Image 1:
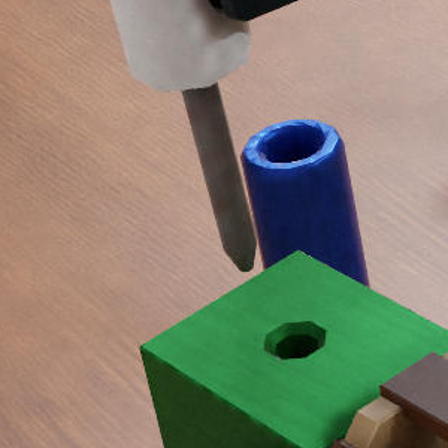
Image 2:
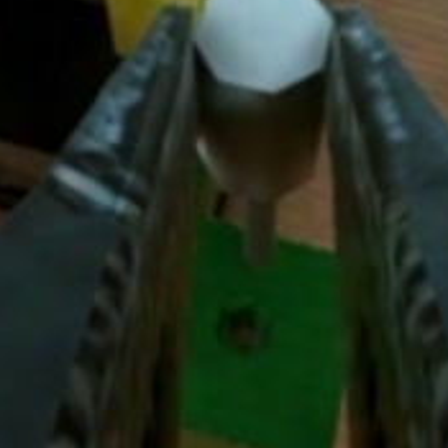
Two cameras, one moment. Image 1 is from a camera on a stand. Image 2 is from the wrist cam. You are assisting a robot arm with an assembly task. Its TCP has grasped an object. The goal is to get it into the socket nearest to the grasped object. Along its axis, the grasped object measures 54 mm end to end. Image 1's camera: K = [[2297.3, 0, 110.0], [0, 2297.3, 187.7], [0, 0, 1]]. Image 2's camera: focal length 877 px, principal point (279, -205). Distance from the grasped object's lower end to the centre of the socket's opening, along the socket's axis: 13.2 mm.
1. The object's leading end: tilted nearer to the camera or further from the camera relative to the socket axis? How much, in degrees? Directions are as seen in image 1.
3° further

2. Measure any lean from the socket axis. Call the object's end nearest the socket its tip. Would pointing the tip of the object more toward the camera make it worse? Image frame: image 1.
No

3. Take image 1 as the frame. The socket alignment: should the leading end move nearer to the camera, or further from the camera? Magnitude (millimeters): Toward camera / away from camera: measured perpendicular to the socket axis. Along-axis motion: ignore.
1 mm further

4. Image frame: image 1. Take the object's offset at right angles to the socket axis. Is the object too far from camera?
No

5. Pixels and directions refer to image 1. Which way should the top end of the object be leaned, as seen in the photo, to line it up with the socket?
Right

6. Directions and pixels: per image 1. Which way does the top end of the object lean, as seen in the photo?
Left
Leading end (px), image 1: (247, 269)
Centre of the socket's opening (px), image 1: (295, 340)
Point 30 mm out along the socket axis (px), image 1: (255, 144)
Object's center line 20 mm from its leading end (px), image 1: (213, 140)
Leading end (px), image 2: (259, 265)
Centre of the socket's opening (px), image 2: (243, 326)
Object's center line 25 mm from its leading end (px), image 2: (261, 173)
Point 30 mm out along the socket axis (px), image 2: (243, 244)
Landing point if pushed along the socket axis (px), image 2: (258, 299)
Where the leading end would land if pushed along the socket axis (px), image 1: (264, 352)
